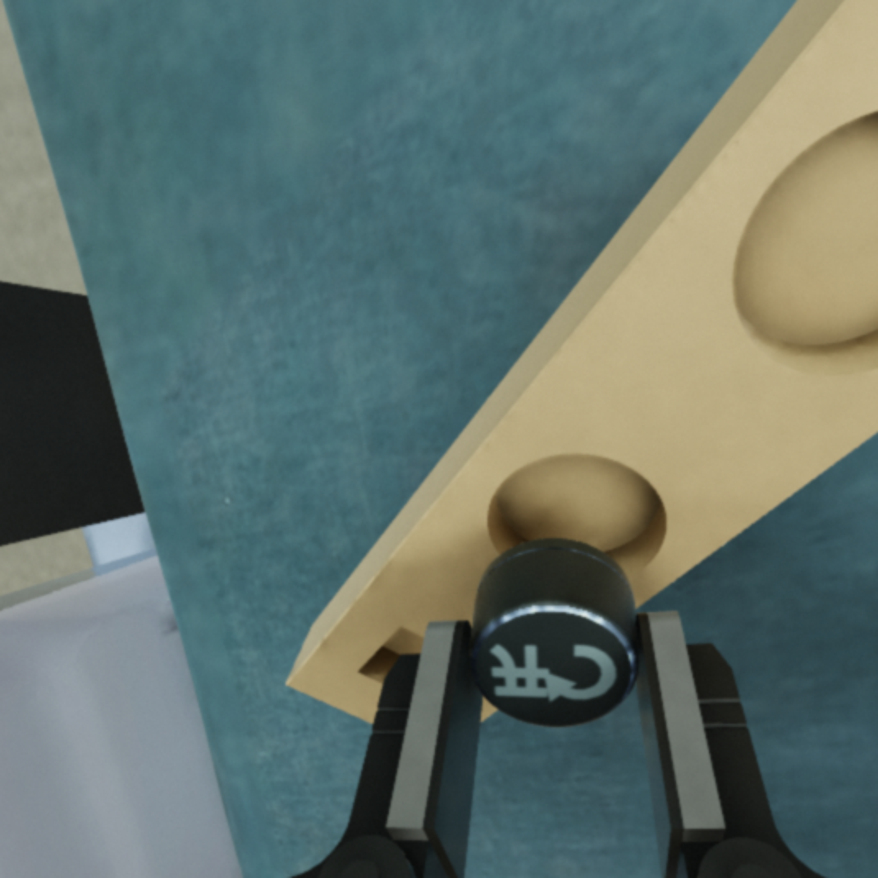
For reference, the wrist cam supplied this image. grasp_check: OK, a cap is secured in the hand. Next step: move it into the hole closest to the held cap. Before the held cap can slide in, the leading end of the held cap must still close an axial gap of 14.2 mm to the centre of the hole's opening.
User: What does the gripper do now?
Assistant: Swing the cap's back end 2° left and 10° farther from the camera, pivoting on its leading end. Shift the cap 3 mm right and 8 mm closer to the camera. Then push it straight in.
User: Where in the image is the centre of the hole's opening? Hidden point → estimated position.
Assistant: [575, 527]
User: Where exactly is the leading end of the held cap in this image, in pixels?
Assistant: [554, 603]
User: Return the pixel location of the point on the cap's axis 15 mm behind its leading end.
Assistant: [553, 655]
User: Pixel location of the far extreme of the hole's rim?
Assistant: [570, 589]
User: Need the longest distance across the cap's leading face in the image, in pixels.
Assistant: 157 px
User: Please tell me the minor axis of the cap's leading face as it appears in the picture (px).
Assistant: 124 px
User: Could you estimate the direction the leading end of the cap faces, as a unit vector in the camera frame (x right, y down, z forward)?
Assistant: [0.08, -0.51, 0.86]
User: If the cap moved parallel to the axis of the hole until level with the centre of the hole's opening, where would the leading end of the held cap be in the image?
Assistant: [557, 553]
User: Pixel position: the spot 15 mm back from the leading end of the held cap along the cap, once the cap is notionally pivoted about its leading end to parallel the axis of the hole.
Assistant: [549, 665]
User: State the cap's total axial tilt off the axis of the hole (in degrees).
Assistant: 10°
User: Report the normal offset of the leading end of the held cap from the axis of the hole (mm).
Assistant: 8 mm
